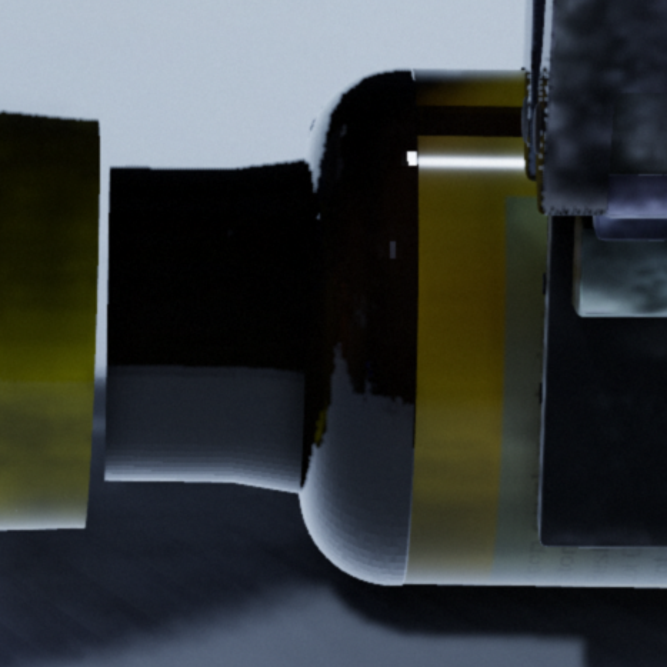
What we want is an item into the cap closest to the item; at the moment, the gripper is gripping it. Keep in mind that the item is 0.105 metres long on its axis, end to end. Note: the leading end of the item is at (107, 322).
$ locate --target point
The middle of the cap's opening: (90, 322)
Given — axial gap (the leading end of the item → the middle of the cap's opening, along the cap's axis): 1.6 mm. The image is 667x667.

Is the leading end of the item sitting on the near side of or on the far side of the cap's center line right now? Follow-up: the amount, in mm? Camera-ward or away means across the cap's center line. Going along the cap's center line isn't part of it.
Hard to tell from this view: probably between 6 mm to the near side and 16 mm to the far side. I'd look again from closer, or from another side.

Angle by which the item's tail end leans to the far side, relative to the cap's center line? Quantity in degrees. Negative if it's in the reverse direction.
-2

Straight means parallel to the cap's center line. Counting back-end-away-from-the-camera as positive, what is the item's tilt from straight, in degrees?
-2 degrees

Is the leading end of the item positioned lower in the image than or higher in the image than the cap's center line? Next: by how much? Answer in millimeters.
0 mm

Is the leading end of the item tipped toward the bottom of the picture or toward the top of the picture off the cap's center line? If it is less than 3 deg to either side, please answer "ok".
ok

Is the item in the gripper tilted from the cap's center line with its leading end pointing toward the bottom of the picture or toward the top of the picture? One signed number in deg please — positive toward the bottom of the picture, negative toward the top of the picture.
1

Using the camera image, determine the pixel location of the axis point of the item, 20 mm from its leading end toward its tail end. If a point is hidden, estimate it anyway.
(313, 325)

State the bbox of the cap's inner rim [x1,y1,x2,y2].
[82, 132, 99, 512]

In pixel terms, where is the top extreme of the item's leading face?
(109, 164)

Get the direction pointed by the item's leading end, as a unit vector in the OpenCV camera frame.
[-1.00, -0.02, 0.04]

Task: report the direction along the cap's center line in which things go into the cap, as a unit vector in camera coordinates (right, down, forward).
[-1.00, -0.03, 0.01]

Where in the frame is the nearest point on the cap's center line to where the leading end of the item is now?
(107, 323)

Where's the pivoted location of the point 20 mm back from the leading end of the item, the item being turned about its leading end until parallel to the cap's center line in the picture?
(313, 329)

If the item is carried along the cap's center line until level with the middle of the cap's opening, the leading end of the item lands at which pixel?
(90, 322)
